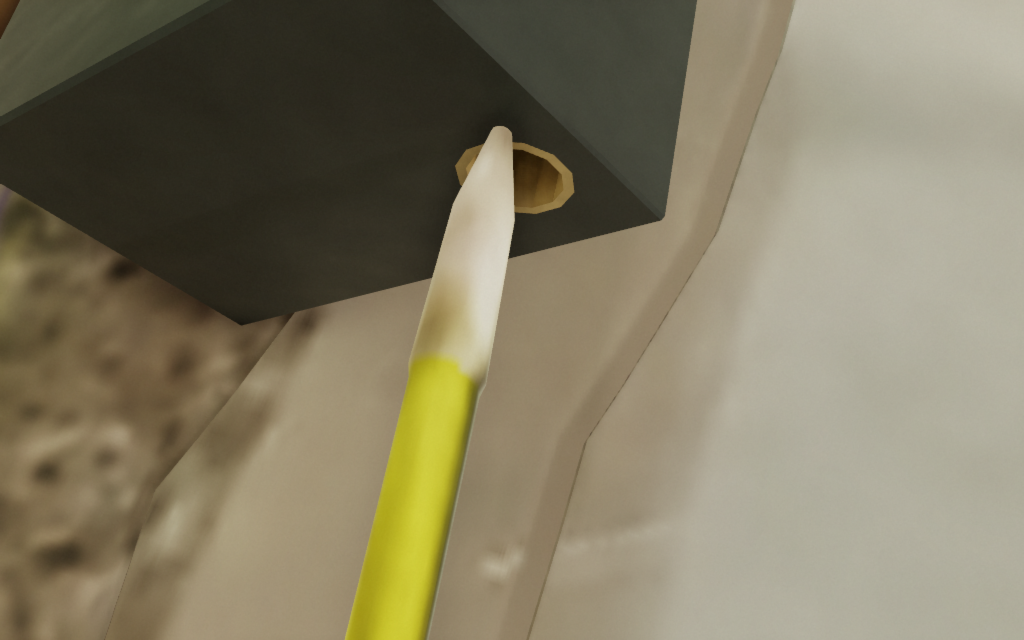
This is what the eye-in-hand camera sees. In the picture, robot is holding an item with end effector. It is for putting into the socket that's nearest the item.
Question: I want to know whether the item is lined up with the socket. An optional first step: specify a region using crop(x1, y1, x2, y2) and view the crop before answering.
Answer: crop(180, 0, 790, 610)
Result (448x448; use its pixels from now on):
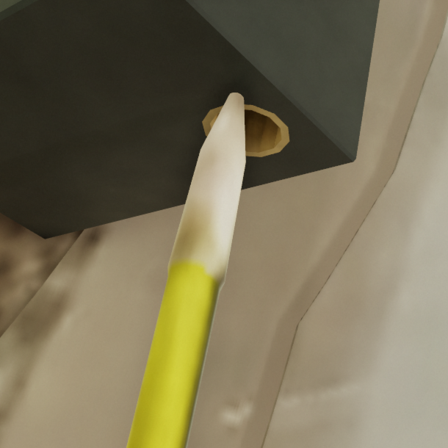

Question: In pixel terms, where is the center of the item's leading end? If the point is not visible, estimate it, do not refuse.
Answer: (236, 97)

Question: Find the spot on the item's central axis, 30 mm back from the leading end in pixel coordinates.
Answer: (183, 330)

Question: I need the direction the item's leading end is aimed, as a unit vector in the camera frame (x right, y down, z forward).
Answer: [0.18, -0.88, 0.44]

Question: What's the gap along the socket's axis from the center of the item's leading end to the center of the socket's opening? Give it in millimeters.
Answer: 0.8 mm

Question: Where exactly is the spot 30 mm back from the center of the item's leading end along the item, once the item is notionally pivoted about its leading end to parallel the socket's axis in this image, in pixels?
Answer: (181, 330)

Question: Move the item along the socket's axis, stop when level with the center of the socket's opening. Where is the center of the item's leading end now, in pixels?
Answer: (237, 92)

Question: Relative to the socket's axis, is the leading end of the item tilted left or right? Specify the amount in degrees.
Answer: Left, 0.3 degrees

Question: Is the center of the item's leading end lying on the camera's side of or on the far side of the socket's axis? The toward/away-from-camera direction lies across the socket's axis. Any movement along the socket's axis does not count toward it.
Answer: Camera's side

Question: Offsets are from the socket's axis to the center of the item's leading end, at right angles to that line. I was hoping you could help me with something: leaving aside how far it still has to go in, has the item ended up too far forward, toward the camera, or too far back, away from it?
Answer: forward

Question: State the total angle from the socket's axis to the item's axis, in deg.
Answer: 0.4 degrees
